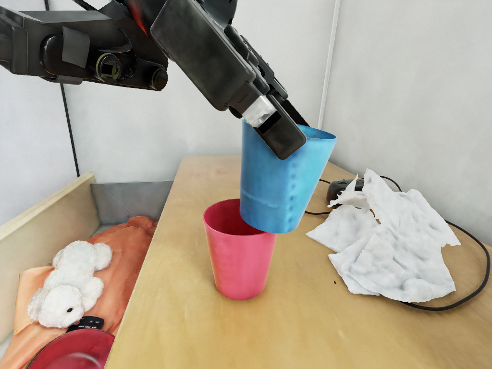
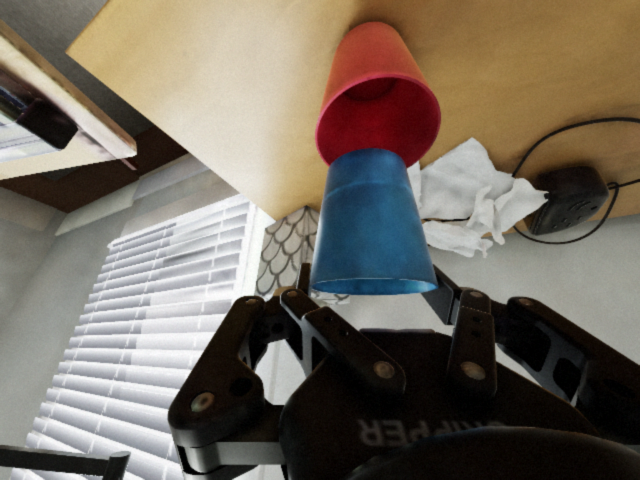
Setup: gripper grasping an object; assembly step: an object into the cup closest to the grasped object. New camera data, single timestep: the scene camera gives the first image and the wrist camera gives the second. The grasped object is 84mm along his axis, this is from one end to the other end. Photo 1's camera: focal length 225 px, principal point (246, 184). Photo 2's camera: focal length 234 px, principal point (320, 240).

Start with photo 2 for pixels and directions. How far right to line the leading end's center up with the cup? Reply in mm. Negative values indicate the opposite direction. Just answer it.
8.2
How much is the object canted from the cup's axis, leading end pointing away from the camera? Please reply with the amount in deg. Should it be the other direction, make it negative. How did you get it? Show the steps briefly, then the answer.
If it were straight, the object would be seen about 48° from end-on
It's seen about 56° from end-on
Its tail end leans 56 - 48 = 8° away from the camera, so its leading end points towards the camera
So: -8
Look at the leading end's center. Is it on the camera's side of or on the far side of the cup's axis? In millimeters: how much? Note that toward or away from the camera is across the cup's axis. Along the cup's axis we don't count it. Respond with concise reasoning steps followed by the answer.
Photo 2: leading end at (365, 174), cup at (374, 138)
Photo 1: leading end at (268, 216), cup at (241, 214)
Let g be the gap along the axis, d the offset away from photo 2's camera, and s the offset to the right in photo 2
s ≈ -8.2 mm
In photo 2 it looks 22.6 mm out along the axis: 0.65 g + 0.76 d + 0.03 s = 22.6
In photo 1 it looks -1.1 mm out along the axis: 0.88 g - 0.03 d + 0.48 s = -1.1
Solving: g = 4.1 mm, d = 26.5 mm
So: far side, 26.5 mm
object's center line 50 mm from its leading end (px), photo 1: (280, 166)
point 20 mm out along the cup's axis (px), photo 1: (242, 196)
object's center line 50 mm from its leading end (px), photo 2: (367, 238)
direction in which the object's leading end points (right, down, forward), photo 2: [0.03, -0.95, 0.33]
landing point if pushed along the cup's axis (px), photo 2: (365, 169)
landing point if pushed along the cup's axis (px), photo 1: (268, 219)
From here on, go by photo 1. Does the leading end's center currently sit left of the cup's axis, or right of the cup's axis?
right
